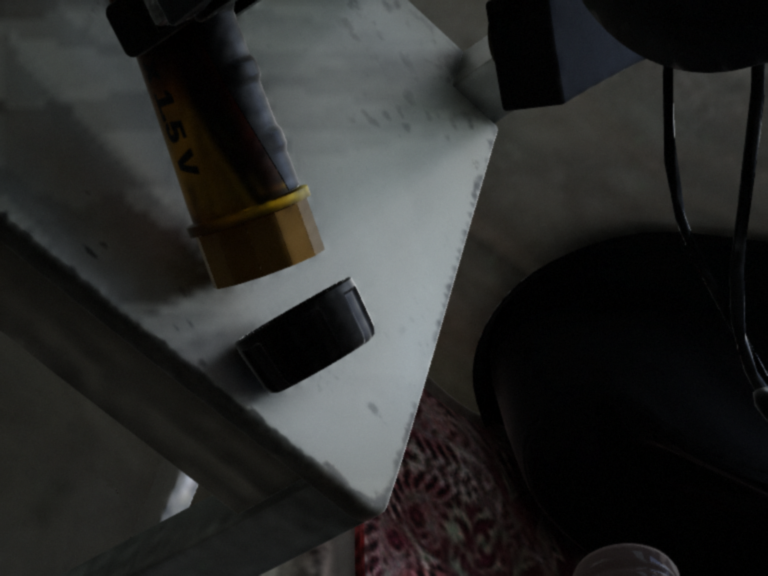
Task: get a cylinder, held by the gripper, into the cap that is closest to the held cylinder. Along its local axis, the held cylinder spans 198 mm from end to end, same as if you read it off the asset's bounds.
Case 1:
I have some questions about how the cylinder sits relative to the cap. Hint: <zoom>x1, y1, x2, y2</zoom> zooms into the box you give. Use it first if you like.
<zoom>70, 0, 490, 420</zoom>
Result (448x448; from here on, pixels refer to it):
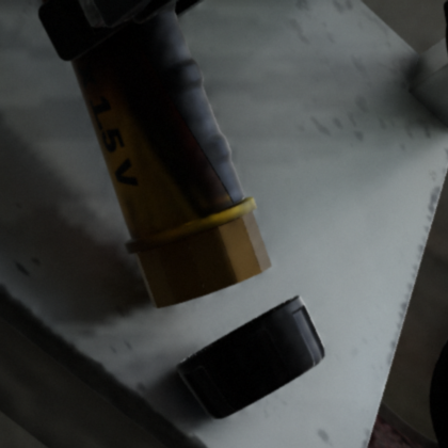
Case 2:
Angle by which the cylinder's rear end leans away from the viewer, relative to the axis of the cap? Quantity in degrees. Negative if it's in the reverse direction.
-6
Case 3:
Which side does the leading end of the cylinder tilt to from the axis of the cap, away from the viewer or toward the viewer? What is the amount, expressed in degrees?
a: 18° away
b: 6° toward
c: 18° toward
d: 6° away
d
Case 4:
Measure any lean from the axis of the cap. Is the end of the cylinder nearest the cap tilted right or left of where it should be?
left
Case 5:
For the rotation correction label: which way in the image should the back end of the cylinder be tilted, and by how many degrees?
Left, 10°
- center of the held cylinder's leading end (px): [212, 286]
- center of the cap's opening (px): [237, 330]
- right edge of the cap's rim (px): [293, 297]
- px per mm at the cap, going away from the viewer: 0.1
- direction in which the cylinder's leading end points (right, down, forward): [0.33, 0.93, 0.12]
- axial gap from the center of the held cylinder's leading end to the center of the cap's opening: 18 mm
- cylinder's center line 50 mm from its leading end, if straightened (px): [144, 168]
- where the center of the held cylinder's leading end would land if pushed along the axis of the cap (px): [237, 329]
